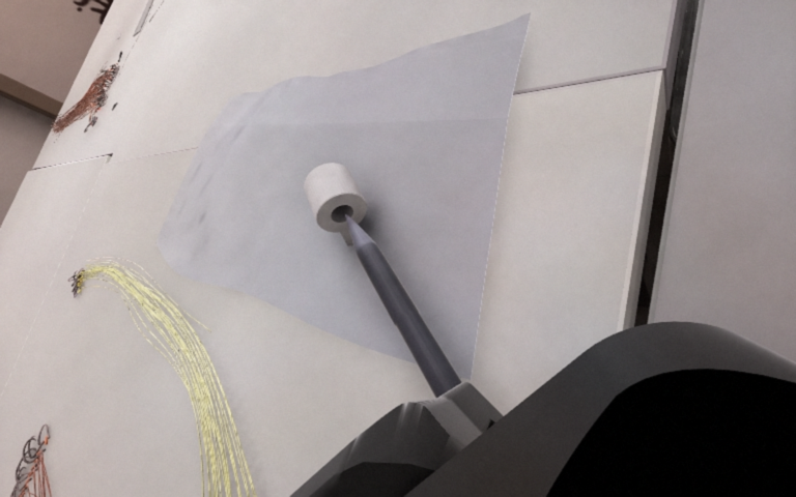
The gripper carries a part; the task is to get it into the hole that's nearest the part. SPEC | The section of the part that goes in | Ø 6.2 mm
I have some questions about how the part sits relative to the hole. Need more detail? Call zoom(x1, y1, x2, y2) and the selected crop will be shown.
zoom(300, 190, 410, 300)
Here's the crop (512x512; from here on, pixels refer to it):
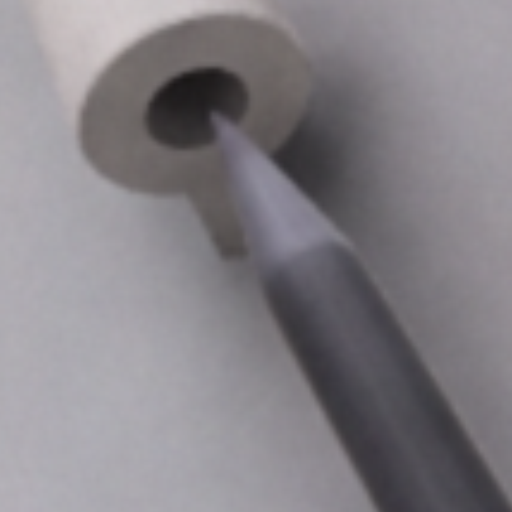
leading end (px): (215, 114)
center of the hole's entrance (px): (197, 109)
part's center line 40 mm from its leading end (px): (382, 403)
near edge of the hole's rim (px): (181, 73)
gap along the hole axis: 1 mm
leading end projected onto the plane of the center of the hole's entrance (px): (213, 108)
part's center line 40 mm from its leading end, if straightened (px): (371, 456)

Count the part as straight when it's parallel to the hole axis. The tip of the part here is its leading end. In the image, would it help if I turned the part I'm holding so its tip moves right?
Yes

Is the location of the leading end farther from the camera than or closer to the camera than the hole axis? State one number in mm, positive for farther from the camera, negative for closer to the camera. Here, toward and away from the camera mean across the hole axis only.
+1

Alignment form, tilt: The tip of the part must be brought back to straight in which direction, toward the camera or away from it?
The tip must be brought back 8° toward the camera.

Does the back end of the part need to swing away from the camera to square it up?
Yes

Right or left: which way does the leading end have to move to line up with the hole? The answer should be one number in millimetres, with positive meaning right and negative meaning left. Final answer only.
-1
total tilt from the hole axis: 9 degrees
